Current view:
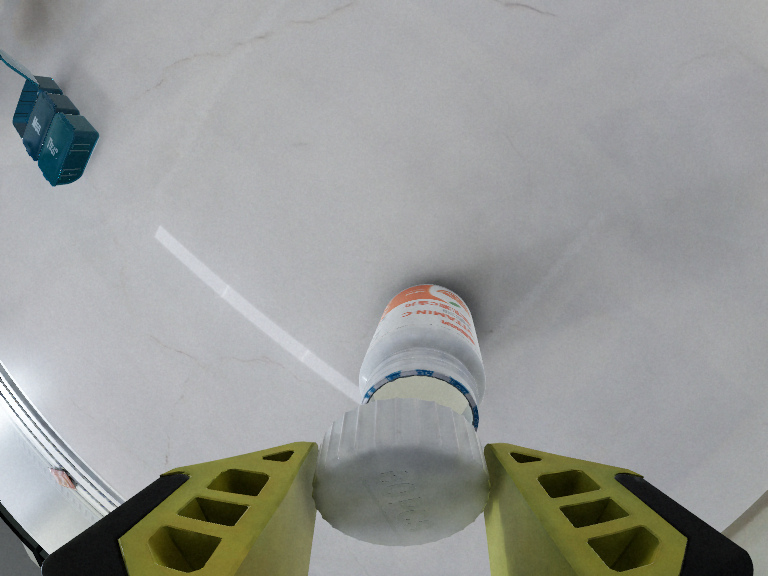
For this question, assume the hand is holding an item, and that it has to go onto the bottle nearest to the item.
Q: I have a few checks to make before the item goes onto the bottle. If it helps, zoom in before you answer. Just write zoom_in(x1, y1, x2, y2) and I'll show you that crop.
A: zoom_in(340, 340, 570, 570)
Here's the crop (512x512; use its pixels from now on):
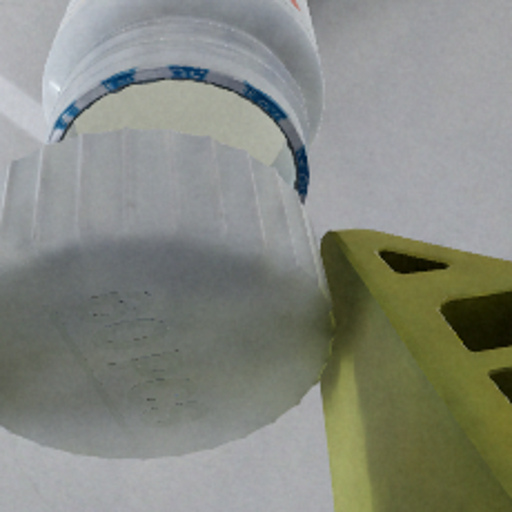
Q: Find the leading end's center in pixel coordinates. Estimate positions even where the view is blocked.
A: [135, 266]
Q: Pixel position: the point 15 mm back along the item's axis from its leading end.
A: [137, 366]
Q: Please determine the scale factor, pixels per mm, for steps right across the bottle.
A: 7.6
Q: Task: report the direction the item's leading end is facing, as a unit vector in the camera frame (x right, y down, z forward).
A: [0.02, -0.35, 0.94]
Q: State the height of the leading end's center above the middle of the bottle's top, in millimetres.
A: 16 mm
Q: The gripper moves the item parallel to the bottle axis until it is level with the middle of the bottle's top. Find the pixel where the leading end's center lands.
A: [147, 186]
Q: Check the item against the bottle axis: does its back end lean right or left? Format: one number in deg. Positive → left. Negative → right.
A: -7
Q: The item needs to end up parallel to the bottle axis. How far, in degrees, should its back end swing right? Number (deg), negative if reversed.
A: -7
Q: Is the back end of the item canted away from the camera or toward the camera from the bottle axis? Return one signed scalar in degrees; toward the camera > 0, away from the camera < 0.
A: -4
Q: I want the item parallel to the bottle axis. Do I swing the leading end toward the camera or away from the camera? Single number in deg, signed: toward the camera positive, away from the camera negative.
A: -4
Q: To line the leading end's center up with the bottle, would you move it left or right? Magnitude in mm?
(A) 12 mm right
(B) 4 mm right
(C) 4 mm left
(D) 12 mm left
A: B
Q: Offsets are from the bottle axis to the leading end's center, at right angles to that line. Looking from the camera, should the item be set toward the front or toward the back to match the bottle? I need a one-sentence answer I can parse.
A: It should be set toward the front.
